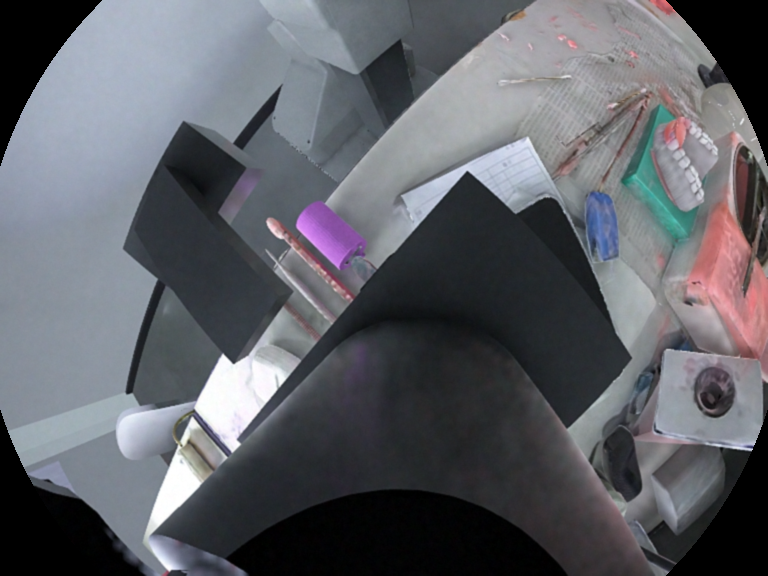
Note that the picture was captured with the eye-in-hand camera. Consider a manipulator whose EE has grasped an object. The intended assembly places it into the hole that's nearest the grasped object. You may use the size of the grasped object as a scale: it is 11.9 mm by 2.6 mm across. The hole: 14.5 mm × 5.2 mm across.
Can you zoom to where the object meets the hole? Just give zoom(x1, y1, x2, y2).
zoom(320, 240, 420, 340)
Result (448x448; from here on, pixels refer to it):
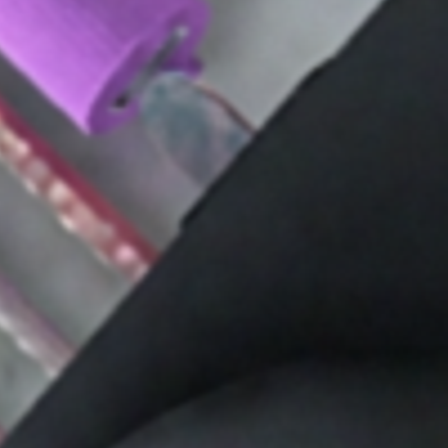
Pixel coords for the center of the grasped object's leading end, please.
(146,82)
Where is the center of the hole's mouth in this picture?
(149,70)
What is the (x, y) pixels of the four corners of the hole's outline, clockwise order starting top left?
(176,29), (187,32), (123,109), (110,108)
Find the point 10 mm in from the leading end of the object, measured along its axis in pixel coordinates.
(197,131)
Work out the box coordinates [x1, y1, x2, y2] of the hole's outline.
[110, 29, 187, 109]
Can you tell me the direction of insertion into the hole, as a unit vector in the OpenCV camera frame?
[-0.72, -0.68, 0.13]
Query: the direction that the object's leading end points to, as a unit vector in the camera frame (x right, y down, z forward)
[-0.72, -0.68, 0.14]
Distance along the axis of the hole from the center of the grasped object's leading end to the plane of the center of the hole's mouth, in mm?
2.5 mm
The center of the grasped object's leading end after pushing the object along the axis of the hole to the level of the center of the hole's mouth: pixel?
(133,70)
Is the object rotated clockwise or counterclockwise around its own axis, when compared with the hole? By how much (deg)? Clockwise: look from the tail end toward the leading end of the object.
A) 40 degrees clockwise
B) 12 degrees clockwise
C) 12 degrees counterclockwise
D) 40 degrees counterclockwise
C
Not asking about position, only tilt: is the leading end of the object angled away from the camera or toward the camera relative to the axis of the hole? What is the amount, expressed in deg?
0 degrees
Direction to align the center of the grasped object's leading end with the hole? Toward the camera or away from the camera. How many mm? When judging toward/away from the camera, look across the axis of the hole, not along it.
away, 5.1 mm
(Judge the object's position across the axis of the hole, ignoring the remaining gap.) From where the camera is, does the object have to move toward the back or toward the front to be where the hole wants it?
back
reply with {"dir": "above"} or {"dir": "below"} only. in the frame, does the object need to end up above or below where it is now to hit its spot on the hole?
{"dir": "above"}
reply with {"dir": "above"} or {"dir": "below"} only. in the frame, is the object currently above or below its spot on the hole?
{"dir": "below"}
